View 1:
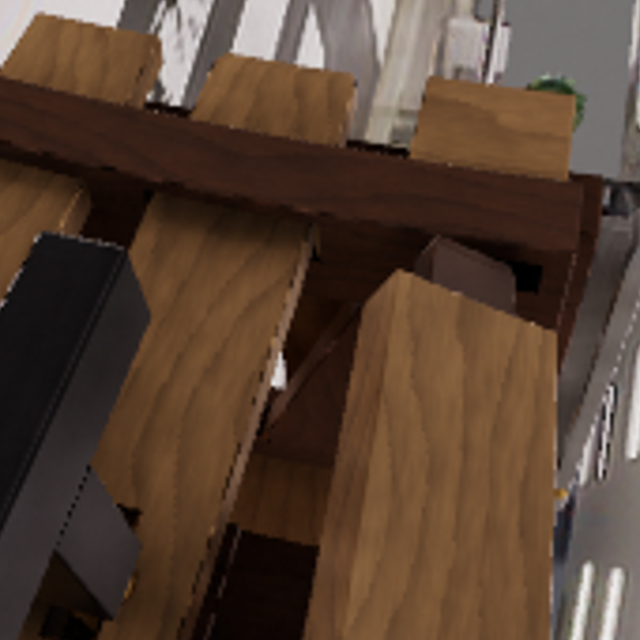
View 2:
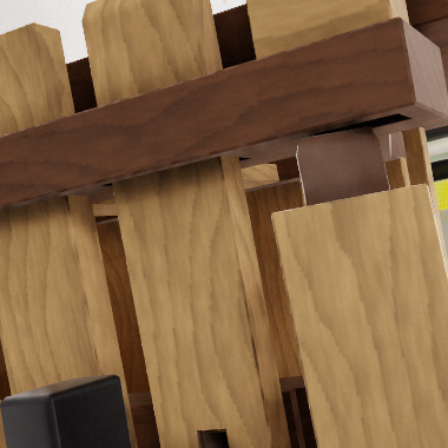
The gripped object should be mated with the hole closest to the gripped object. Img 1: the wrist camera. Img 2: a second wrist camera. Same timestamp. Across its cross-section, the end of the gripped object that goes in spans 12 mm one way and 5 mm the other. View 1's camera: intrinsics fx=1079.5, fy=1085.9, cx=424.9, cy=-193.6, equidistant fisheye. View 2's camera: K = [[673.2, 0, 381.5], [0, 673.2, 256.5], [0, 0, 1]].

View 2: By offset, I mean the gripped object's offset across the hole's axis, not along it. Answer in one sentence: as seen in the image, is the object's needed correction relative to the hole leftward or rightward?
Its needed correction is rightward.
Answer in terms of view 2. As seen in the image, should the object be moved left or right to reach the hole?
Right
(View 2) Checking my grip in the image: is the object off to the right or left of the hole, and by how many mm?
Left, 3.3 mm
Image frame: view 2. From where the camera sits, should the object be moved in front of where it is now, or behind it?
behind
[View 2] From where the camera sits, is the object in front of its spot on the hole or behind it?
in front
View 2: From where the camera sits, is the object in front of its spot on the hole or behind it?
in front
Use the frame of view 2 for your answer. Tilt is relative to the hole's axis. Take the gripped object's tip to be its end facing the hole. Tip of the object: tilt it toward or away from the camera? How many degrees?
Toward, 6°
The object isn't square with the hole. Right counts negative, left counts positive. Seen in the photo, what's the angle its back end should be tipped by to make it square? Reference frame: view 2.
2°
